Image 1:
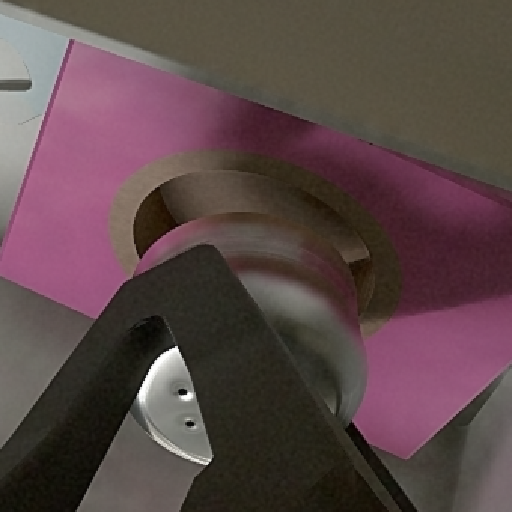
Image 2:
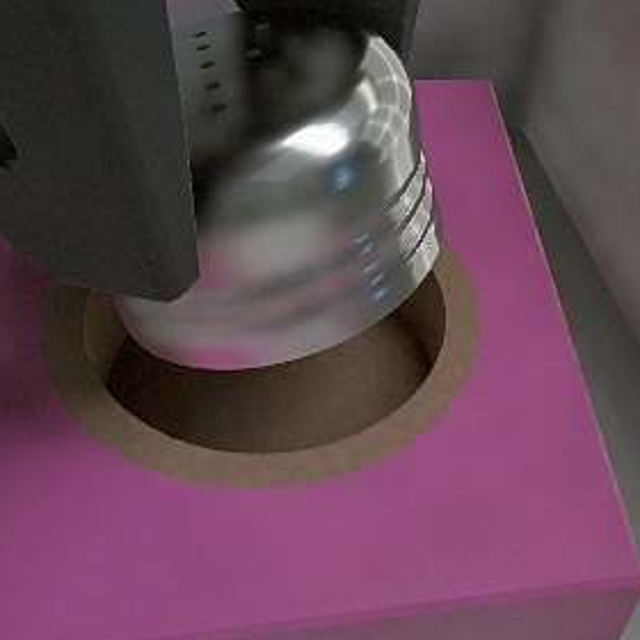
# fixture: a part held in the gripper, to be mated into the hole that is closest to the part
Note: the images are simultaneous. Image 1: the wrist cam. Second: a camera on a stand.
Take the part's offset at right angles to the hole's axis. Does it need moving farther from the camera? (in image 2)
No.
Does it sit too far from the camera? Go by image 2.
Yes.
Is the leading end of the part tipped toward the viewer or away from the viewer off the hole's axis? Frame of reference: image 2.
Toward
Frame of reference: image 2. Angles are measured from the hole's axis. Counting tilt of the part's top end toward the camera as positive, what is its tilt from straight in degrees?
-10°
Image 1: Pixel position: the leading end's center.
(241, 302)
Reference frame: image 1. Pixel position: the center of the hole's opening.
(250, 260)
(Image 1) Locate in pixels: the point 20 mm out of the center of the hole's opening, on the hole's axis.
(213, 365)
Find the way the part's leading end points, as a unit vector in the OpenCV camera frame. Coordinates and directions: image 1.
[0.08, -0.64, 0.77]
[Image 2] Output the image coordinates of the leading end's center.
(283, 255)
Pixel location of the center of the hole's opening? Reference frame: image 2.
(271, 308)
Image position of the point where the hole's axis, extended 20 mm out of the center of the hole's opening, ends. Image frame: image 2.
(262, 160)
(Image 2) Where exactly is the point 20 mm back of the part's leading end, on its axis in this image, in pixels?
(213, 78)
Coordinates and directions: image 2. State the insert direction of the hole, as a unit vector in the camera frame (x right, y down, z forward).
[-0.15, 0.65, 0.75]
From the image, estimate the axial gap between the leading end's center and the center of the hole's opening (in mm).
6.7 mm
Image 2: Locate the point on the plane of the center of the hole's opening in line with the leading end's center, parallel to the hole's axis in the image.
(285, 300)
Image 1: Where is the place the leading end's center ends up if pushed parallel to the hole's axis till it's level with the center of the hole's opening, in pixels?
(253, 269)
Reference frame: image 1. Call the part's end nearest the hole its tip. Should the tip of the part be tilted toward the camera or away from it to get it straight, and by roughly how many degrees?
Toward the camera, 14°
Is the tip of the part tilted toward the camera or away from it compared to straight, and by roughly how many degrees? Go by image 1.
Away from the camera, 14°
